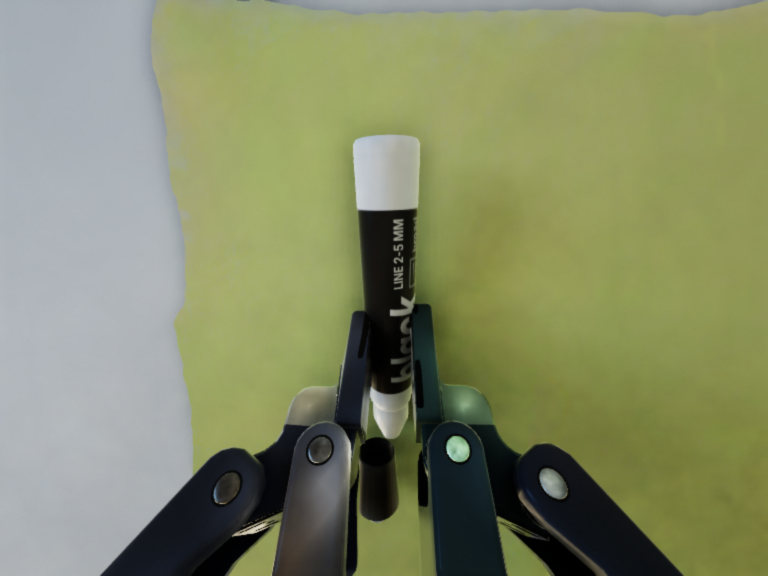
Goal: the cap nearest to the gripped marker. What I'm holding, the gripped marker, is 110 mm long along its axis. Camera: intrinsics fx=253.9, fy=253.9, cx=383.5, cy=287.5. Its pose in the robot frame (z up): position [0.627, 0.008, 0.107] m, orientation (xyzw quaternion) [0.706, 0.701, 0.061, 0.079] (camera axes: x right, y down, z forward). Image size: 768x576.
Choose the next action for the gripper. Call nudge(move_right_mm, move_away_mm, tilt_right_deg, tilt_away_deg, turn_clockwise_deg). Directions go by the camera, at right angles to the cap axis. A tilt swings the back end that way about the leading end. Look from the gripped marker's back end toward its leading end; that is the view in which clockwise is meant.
nudge(-6.3, -5.4, 1, 11, 0)

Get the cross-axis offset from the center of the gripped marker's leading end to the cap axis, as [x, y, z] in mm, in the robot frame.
[-0.1, -6.1, 5.6]

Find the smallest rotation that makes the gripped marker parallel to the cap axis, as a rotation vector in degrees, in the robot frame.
[0, -11, 0]

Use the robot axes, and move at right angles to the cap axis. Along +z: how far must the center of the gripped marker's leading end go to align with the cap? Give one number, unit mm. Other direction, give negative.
5.6

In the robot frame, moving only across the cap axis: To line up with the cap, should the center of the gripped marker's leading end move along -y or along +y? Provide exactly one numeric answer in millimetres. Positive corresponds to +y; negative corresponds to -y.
-6.1

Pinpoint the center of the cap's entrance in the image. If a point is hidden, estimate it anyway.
(376, 451)

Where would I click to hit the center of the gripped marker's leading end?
(391, 430)

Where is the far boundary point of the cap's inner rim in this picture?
(376, 437)

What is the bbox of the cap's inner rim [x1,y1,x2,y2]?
[358, 437, 394, 466]

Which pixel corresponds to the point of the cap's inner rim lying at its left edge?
(358, 451)

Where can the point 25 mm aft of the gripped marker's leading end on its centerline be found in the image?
(390, 384)

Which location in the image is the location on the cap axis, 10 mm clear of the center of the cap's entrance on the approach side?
(376, 430)

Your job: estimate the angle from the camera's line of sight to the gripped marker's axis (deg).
39

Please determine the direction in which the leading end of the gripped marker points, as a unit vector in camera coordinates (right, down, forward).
[0.02, 0.93, 0.36]

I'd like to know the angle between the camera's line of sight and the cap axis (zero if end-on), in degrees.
47

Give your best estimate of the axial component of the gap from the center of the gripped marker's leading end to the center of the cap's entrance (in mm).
5.1

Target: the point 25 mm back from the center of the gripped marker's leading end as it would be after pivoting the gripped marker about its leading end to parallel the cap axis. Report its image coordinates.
(390, 377)

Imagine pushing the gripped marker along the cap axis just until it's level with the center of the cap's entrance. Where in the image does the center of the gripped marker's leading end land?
(391, 440)
